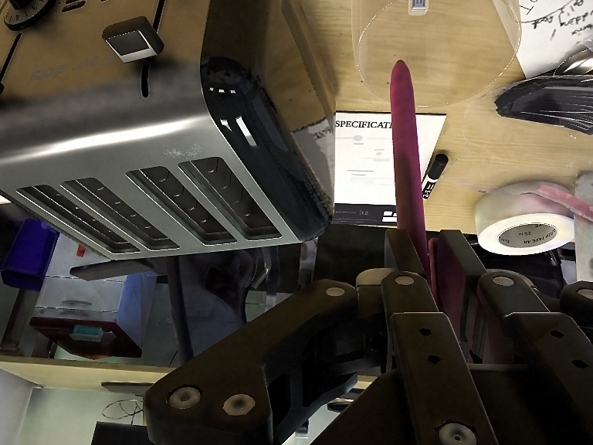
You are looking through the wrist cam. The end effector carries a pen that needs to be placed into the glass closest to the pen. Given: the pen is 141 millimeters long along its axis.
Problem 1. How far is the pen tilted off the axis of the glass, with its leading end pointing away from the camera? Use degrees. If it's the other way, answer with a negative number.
-2

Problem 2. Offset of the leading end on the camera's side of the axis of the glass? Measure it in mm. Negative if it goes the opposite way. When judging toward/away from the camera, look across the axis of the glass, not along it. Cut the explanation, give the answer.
20.3

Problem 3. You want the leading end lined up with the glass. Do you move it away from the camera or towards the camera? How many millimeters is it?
away, 20.3 mm

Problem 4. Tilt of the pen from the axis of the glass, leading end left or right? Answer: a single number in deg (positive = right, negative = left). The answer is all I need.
0

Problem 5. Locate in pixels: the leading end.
(400, 60)

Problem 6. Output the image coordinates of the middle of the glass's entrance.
(434, 54)

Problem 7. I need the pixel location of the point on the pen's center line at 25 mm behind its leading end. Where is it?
(403, 105)

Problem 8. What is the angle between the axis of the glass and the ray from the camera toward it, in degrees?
44°

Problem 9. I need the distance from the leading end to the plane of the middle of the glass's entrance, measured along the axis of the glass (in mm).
21.6 mm

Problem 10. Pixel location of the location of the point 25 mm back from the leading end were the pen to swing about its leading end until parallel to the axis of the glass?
(402, 104)

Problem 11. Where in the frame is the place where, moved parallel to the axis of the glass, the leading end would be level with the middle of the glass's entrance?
(398, 27)
